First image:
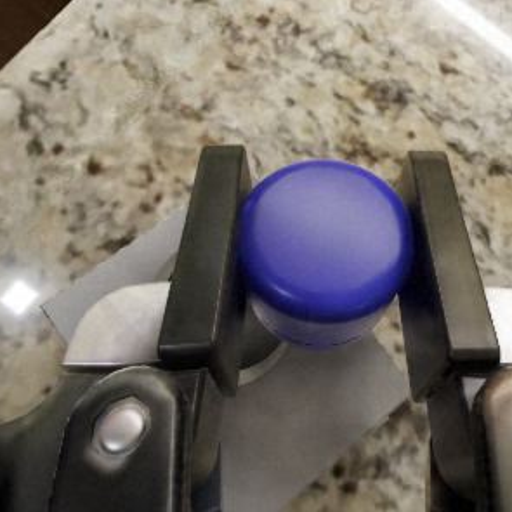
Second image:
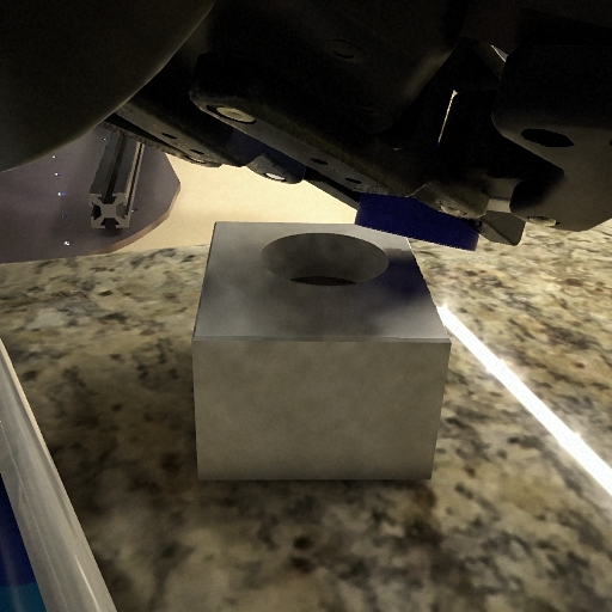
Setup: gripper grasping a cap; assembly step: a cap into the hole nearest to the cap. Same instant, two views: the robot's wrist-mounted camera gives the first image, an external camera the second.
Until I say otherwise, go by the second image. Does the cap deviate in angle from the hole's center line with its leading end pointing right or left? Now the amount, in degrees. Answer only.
8.7° left
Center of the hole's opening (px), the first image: (222, 309)
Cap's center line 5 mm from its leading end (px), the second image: (418, 217)
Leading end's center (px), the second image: (413, 238)
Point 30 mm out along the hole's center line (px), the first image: (194, 333)
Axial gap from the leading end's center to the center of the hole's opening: 8 mm
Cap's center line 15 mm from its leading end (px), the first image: (323, 243)
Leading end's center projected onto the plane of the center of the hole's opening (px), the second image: (410, 269)
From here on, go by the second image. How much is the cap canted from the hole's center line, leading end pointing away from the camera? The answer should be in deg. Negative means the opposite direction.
-22.2
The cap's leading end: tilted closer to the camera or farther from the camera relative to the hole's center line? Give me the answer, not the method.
Closer
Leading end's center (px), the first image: (319, 275)
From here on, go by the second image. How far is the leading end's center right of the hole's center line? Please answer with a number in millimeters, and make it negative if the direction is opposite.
22
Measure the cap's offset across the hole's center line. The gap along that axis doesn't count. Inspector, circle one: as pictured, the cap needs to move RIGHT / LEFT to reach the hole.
Left
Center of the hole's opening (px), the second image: (324, 257)
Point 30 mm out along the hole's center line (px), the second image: (330, 140)
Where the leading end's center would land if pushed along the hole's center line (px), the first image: (315, 274)
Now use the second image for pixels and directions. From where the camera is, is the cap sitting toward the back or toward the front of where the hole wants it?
front
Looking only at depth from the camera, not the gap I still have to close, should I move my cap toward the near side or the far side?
Toward the far side.
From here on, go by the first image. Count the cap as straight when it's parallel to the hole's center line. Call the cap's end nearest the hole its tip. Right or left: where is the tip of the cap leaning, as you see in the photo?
right
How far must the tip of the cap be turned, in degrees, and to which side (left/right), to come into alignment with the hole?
2.7 degrees, left
